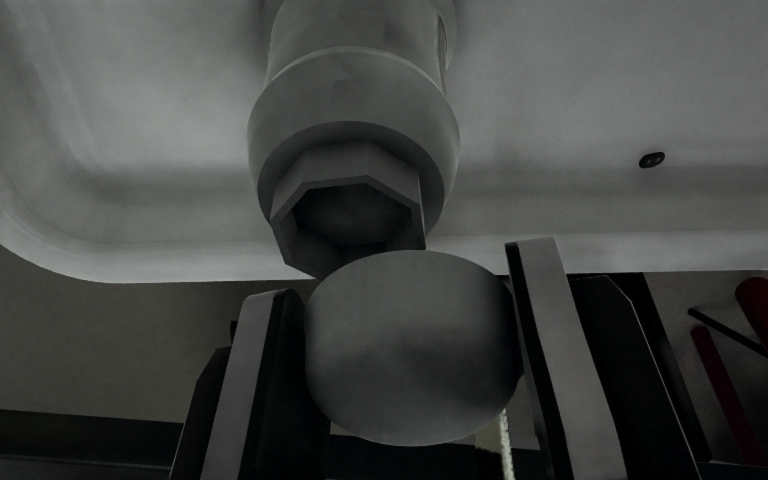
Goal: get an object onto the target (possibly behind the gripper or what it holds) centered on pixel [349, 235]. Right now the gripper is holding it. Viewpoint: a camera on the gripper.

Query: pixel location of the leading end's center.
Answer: (410, 327)
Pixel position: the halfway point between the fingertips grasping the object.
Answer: (407, 296)
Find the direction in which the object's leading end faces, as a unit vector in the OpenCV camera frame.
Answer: [0.01, -0.67, 0.74]
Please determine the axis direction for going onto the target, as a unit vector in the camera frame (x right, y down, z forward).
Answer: [0.00, -0.70, 0.71]
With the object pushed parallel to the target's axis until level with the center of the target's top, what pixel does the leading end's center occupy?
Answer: (407, 253)
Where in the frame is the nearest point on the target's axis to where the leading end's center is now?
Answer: (345, 309)
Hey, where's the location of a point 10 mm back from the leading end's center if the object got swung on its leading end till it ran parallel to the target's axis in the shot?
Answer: (413, 387)
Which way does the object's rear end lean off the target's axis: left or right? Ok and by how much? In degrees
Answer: 1 degree left
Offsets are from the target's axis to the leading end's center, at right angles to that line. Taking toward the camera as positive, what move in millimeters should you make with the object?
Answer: 4.1 mm
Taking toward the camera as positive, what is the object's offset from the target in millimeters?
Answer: -4.1 mm
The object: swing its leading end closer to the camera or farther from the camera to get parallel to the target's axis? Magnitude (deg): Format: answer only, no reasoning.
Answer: 2 degrees closer
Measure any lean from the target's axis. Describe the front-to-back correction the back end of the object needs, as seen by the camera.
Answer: Leaning away from the camera
